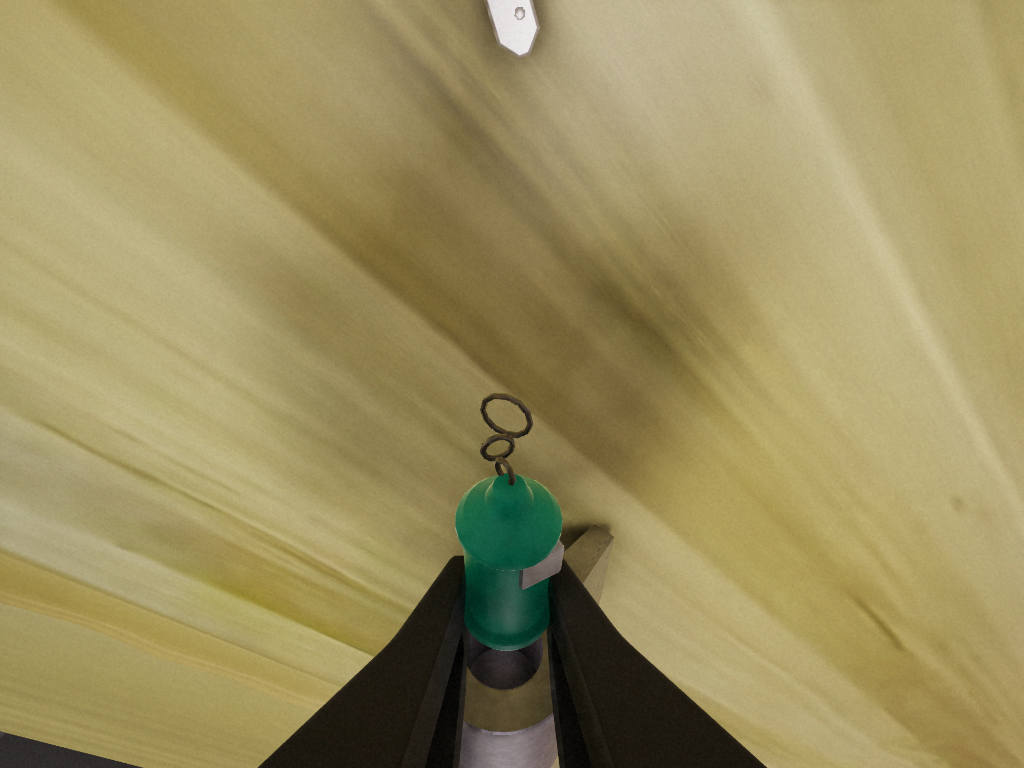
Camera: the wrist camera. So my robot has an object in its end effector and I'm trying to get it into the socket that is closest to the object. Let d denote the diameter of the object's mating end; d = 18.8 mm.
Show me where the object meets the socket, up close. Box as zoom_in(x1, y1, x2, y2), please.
zoom_in(190, 138, 820, 768)
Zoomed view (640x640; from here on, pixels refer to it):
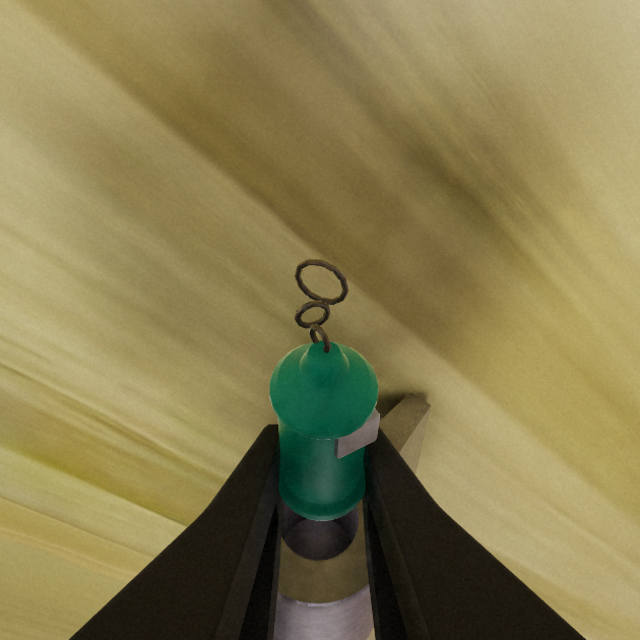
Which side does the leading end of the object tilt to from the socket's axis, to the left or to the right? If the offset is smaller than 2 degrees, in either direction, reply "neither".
neither
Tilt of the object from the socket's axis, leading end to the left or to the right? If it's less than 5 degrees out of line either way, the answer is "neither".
neither
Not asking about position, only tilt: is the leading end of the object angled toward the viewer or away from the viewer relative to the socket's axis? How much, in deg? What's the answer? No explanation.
Away, 5.7 degrees
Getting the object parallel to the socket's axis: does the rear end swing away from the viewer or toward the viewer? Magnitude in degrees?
Away, 5.7 degrees
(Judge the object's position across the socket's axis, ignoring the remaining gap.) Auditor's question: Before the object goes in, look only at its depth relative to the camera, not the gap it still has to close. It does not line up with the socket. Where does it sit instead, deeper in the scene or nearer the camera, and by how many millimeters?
Nearer the camera, 8.9 mm
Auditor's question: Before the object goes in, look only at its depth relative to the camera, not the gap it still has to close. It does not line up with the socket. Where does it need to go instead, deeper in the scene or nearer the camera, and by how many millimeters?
Deeper in the scene, 8.9 mm
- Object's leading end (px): (321, 472)
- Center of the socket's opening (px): (318, 517)
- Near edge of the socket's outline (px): (317, 560)
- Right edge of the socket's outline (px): (358, 518)
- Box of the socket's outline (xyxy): [278, 479, 358, 560]
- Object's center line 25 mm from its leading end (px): (323, 405)
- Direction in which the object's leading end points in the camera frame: [-0.02, 0.76, 0.65]
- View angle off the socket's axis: 26.9 degrees
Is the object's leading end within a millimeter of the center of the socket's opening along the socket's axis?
No
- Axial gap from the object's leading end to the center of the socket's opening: 35.2 mm
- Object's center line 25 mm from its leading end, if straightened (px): (324, 392)
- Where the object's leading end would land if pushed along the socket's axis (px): (319, 553)
